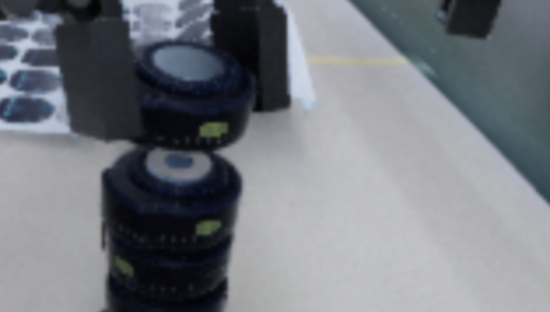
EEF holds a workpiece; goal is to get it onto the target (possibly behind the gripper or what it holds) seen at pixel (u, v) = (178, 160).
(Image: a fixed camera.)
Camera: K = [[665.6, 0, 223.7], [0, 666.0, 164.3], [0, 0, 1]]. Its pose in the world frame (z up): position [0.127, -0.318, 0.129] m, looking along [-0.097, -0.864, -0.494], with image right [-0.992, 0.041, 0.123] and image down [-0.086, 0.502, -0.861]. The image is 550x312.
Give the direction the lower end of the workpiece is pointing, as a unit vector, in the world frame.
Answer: [0.04, -0.09, -1.00]

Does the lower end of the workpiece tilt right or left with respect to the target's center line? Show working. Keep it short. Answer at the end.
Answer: Lower end at [175, 114]
10 mm back along its center line: [181, 71]
If it were straight, that would be at [179, 69]
The difference has a component of 2.2 px right
At about 5.01 px/mm, that's 2.2 / 5.01 = 0.4 mm
Its tail end leans asin(0.4 / 10) = 2° that way, so its lower end points left
Answer: Left

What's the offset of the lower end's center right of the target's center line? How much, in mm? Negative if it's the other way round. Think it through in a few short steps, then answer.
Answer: Lower end at [175, 114], target at [178, 160]
Gap along the axis ≈ 10.7 mm
Pushed straight on, it lands at [171, 159]
Its miss has a component of 7.7 px left
Scale that way ≈ 4.64 px/mm
Offset = 7.7 / 4.64 = 1.7 mm
Answer: -1.7

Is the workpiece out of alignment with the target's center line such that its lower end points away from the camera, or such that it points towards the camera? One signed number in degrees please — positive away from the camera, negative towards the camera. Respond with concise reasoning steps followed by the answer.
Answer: Lower end at [175, 114]
10 mm back along its center line: [181, 71]
If it were straight, that would be at [179, 69]
The difference has a component of 1.7 px towards the camera
At about 1.89 px/mm, that's 1.7 / 1.89 = 0.9 mm
Its tail end leans asin(0.9 / 10) = 5° that way, so its lower end points away from the camera
Answer: 5

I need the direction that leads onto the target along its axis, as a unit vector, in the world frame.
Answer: [0.00, 0.00, -1.00]

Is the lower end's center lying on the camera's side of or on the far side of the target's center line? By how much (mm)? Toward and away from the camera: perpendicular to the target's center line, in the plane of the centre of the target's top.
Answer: Far side, 0.2 mm

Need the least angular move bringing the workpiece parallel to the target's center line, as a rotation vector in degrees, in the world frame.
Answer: [5, 2, 0]

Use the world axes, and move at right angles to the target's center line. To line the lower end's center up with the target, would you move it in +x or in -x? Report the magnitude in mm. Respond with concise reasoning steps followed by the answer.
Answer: Move right ≈ 1.7 mm, along [-1.00, 0.03, 0.00]
Move away from the camera ≈ -0.2 mm, along [-0.03, -1.00, 0.00]
x: 1.7 × -1.0 + -0.2 × -0.03 = -1.7 mm
Answer: -x, 1.7 mm

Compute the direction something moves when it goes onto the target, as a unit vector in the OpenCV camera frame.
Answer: [-0.12, 0.86, 0.49]

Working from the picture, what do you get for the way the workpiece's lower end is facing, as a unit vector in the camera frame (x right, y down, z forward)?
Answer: [-0.17, 0.81, 0.56]
